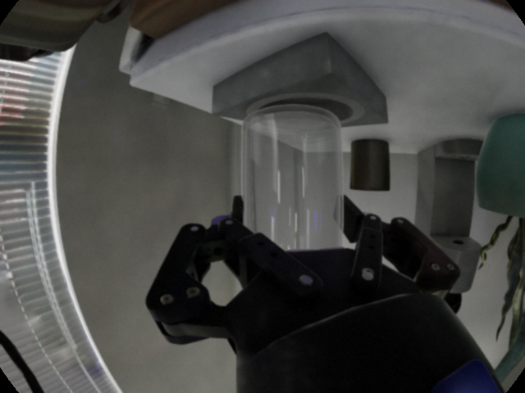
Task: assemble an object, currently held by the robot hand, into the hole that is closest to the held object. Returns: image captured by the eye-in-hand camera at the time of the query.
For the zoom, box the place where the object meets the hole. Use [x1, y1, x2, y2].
[170, 10, 440, 280]
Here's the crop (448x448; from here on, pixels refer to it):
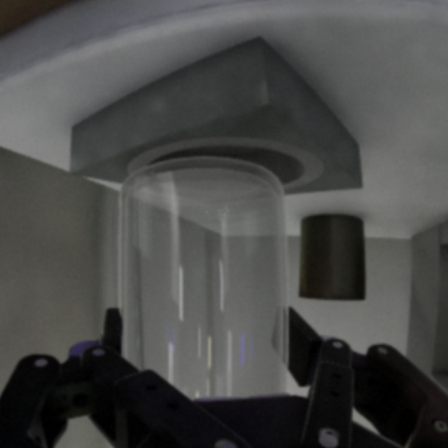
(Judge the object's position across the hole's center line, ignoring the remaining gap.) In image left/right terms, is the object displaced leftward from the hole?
Yes
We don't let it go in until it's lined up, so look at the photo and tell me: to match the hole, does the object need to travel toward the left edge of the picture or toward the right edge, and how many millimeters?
Toward the right edge, 12 mm
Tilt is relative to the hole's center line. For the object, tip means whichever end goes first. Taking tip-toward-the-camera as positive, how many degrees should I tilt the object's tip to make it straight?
4.1 degrees
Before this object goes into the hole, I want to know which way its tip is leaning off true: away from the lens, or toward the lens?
Away from the lens
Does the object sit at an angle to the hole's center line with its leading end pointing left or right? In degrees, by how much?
1.1° left
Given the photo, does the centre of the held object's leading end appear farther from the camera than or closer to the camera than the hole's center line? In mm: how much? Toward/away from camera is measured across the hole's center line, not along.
Unclear from this view: probably between 10 mm closer and 0 mm. I'd look again from closer, or from another side.
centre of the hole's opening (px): (225, 172)
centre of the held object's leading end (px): (201, 182)
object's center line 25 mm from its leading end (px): (202, 235)
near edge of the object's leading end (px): (197, 153)
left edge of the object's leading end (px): (127, 186)
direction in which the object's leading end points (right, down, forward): [-0.01, -1.00, -0.03]
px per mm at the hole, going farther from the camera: 0.6
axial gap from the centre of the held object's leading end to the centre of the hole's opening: 7 mm
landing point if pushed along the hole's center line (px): (200, 169)
